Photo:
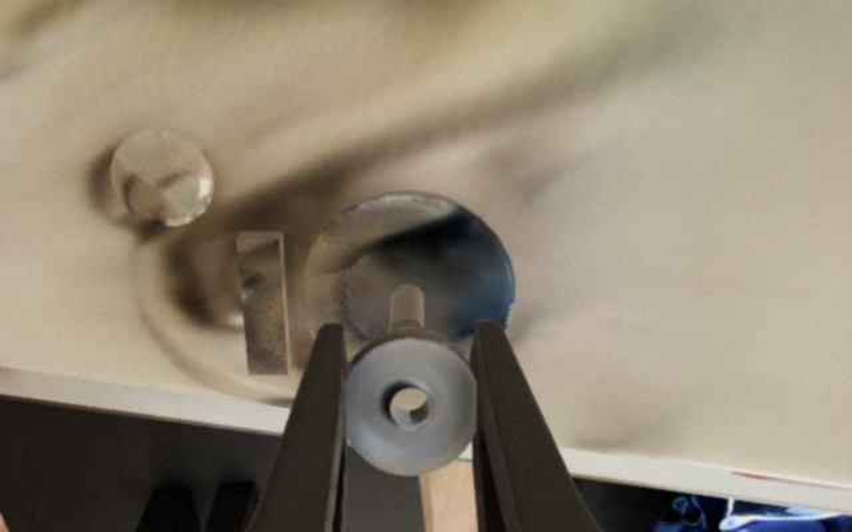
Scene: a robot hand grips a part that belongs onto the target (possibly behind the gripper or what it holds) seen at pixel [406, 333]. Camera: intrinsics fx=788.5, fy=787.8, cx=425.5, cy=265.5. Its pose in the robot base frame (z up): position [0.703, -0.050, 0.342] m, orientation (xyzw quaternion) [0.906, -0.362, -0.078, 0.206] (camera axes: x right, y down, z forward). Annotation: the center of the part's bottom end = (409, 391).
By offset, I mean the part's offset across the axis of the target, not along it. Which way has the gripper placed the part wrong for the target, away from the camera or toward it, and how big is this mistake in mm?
Away from the camera, 8 mm.
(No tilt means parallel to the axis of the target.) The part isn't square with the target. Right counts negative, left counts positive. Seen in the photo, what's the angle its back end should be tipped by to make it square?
2°
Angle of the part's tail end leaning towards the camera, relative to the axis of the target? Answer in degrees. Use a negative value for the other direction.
18
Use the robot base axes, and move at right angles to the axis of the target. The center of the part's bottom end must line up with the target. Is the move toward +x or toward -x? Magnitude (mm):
5 mm +x
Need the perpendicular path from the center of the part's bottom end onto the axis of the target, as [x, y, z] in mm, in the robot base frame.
[5.3, 6.1, 0.0]
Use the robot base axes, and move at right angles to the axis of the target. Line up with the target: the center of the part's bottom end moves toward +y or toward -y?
+y
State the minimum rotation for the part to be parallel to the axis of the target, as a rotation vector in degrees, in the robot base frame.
[11, -15, 0]
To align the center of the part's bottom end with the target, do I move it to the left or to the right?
Left
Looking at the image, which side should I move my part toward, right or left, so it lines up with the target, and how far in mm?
Left, 1 mm
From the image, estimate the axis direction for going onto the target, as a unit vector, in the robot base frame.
[0.00, 0.00, -1.00]
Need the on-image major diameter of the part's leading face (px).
132
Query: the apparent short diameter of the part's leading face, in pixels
127
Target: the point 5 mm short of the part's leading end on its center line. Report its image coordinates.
(410, 401)
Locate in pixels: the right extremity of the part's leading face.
(474, 392)
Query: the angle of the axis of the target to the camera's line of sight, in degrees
30
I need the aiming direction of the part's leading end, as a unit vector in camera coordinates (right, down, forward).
[-0.06, -0.13, 0.99]
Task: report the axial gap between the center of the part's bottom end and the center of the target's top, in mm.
4
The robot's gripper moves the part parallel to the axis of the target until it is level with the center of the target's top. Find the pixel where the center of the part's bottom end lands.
(409, 376)
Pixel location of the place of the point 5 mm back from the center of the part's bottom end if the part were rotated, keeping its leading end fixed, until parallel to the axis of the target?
(408, 410)
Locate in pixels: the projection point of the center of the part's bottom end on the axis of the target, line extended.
(406, 348)
